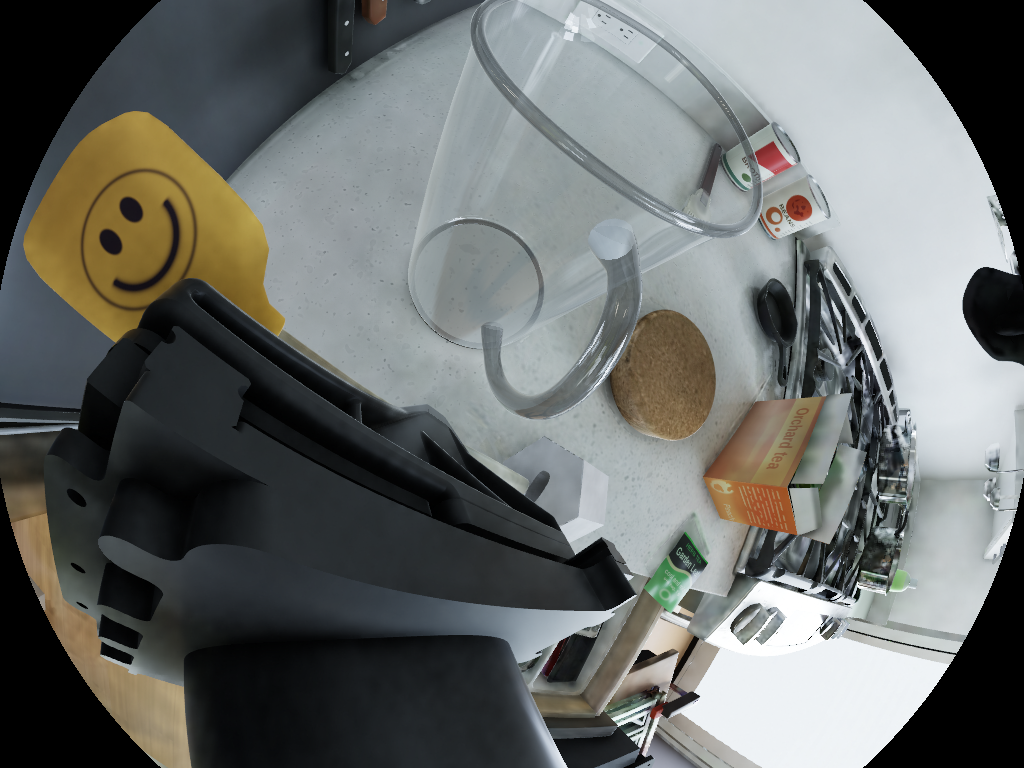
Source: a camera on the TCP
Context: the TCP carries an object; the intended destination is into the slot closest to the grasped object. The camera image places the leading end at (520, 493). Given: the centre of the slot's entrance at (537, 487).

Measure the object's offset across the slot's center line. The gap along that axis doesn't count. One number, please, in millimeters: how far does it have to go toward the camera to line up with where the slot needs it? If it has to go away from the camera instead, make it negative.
+2.4 mm

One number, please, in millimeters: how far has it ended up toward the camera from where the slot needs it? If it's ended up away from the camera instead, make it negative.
-2.4 mm

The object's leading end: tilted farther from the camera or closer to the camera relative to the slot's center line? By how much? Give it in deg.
farther, 1 degree
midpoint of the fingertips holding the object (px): (418, 424)
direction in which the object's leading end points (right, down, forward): [0.50, 0.49, 0.71]
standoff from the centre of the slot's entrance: 9.7 mm
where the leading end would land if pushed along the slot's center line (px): (529, 496)
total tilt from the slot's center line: 4 degrees
